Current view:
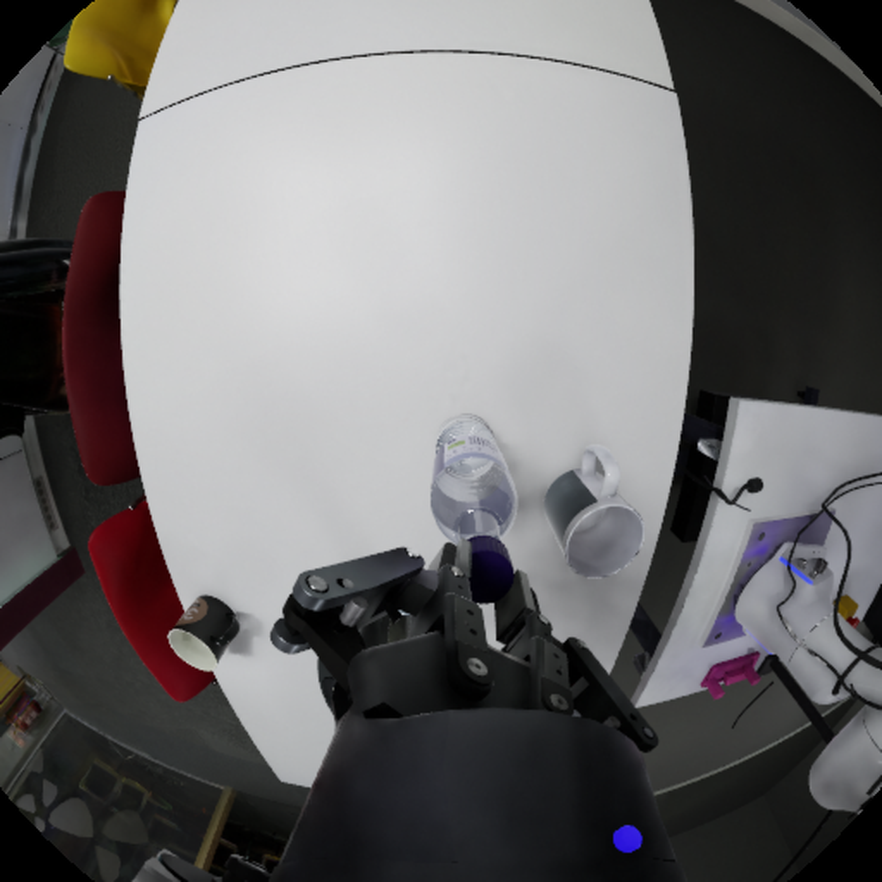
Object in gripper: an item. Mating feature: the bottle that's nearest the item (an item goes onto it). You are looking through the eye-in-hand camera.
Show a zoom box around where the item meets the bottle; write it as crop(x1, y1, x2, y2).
crop(390, 450, 570, 630)
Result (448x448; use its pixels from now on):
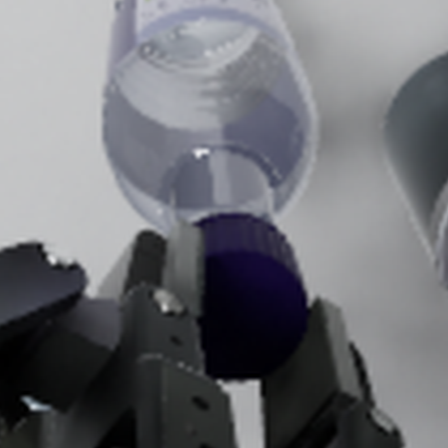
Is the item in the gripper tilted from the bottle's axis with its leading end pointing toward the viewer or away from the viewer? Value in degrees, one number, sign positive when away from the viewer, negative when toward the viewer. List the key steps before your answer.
Leading end at (229, 273)
20 mm back along its center line: (234, 309)
If it were straight, that would be at (237, 328)
The difference has a component of 17.6 px toward the viewer
At about 3.87 px/mm, that's 17.6 / 3.87 = 4.5 mm
Its rear end leans asin(4.5 / 20) = 13° that way, so its leading end points away from the viewer
Final answer: +13
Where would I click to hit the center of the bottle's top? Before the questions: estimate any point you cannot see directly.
(220, 198)
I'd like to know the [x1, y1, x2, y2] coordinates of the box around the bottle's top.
[158, 143, 281, 250]
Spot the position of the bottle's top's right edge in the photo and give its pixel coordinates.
(282, 189)
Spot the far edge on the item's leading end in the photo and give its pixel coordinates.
(238, 333)
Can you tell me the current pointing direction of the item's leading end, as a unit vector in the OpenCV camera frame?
[0.05, -0.07, 1.00]
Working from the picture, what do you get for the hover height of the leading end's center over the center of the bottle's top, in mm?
33.9
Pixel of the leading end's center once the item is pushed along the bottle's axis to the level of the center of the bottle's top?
(218, 197)
